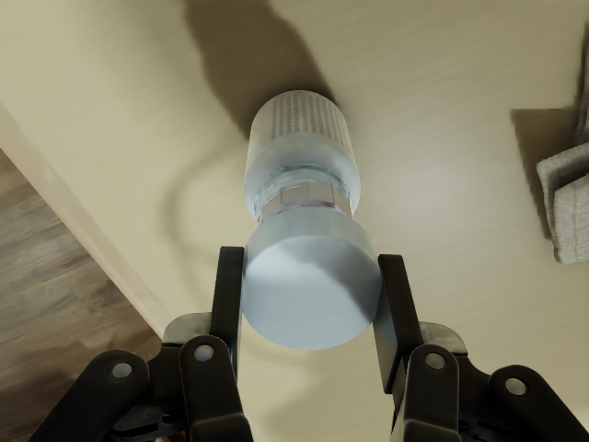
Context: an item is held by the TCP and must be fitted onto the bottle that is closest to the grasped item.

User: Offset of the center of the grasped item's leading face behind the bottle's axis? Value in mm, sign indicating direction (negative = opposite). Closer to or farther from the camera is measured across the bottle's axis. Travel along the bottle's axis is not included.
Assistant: -9
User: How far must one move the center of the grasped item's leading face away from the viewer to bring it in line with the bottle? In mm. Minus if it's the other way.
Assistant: 9
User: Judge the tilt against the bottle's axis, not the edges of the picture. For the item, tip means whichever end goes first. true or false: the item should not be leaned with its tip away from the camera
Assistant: true
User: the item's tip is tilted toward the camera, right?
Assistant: no
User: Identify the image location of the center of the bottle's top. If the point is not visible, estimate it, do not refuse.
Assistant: x=307, y=241
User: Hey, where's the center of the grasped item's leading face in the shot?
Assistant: x=309, y=265
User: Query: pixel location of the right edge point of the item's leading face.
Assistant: x=376, y=261
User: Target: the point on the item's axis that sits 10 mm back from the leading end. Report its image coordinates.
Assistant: x=310, y=283
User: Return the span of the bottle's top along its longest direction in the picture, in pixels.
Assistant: 101 px
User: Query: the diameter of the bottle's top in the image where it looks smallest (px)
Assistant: 81 px
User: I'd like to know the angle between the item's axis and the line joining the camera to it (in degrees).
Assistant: 35°
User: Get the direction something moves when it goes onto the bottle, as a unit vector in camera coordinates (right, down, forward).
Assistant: [-0.02, -0.55, 0.83]
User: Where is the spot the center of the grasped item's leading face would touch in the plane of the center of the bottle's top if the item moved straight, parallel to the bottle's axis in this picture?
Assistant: x=306, y=221
